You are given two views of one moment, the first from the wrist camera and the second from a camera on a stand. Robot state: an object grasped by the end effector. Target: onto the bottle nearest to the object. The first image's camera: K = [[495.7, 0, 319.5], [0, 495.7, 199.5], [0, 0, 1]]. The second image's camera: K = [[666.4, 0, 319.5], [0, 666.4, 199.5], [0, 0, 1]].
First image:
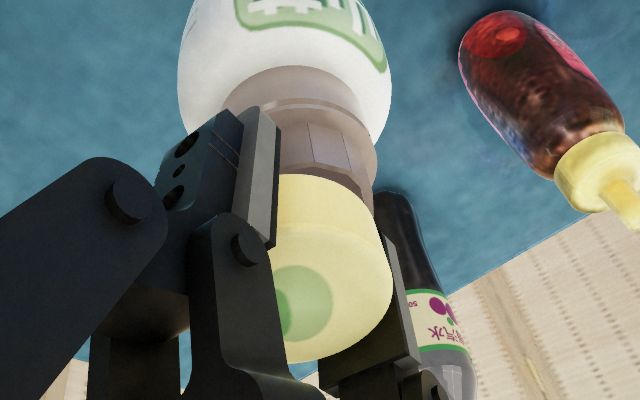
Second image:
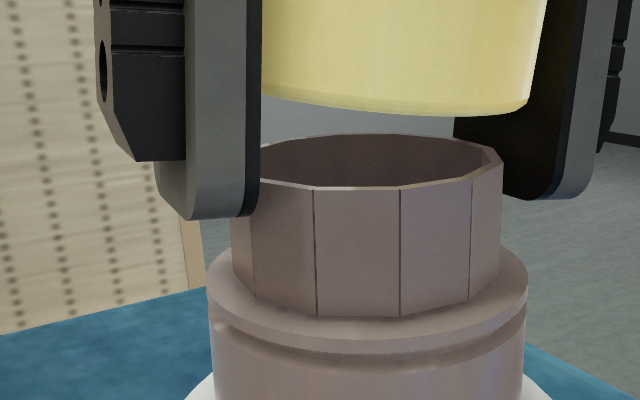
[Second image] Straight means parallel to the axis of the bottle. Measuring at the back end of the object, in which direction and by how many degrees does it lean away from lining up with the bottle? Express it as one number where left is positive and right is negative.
-7°
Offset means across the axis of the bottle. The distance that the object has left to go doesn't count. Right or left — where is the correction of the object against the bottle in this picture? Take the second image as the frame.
Left
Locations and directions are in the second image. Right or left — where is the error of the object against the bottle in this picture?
Right
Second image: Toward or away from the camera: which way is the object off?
Away from the camera
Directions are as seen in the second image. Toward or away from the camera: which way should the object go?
Toward the camera
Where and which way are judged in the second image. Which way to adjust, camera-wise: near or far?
Near.
